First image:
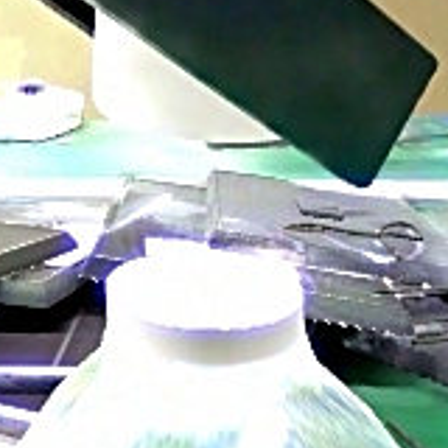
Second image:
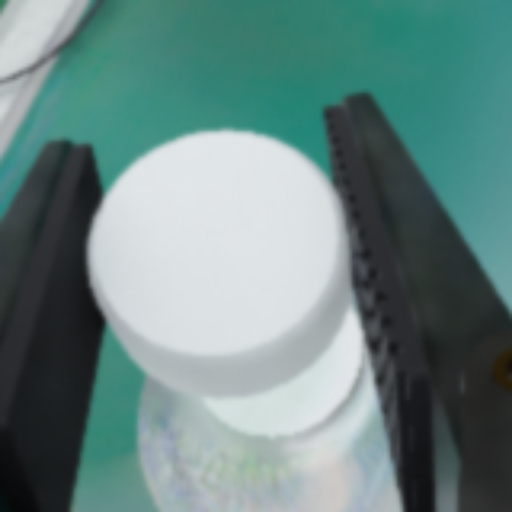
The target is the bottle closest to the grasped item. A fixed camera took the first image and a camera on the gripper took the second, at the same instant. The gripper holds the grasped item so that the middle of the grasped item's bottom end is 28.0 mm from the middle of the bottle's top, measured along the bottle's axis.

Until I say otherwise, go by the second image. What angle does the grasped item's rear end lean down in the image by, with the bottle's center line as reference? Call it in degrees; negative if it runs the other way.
-0.8
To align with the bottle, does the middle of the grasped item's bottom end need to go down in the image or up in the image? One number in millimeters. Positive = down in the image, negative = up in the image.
3.0
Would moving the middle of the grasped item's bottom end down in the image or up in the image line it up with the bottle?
down
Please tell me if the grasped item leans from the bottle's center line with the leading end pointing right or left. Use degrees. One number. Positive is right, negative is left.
-8.1
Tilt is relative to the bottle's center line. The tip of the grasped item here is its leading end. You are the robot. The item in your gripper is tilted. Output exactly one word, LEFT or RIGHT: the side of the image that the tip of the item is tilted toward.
LEFT
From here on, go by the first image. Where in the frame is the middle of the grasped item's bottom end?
(204, 105)
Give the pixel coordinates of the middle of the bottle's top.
(201, 286)
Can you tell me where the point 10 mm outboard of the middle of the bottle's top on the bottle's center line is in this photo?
(196, 222)
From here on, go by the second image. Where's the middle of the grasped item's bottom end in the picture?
(229, 284)
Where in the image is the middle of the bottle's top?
(274, 352)
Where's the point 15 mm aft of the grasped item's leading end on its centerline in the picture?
(216, 244)
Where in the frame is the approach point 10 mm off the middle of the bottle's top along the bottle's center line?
(261, 336)
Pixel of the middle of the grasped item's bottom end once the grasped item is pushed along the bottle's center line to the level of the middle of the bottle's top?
(271, 336)
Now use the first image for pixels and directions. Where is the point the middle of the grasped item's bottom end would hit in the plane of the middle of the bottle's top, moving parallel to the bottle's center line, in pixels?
(217, 282)
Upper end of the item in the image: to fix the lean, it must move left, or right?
left
